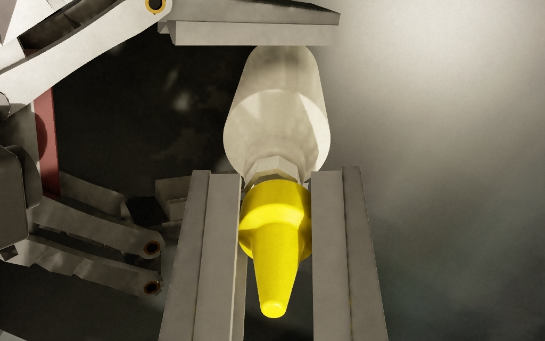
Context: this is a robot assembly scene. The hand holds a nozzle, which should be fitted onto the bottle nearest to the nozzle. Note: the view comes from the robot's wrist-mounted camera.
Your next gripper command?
Tilt the nozzle's tail end 7° nearer to the camera, pivoting on its leading end. Move the nozzle 2 mm to the left and 2 mm nearer to the camera. Then slide it straight on.
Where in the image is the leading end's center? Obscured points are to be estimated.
(279, 209)
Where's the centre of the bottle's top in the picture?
(272, 194)
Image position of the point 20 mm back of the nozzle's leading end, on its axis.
(276, 263)
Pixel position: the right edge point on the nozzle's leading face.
(317, 211)
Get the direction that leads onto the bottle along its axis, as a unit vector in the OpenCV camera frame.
[0.03, -0.45, 0.89]
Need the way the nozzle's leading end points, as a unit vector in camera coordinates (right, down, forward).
[0.05, -0.55, 0.83]
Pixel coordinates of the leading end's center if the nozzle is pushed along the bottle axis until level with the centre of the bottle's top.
(279, 202)
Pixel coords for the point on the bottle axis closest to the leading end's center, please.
(272, 201)
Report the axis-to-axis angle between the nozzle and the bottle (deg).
7
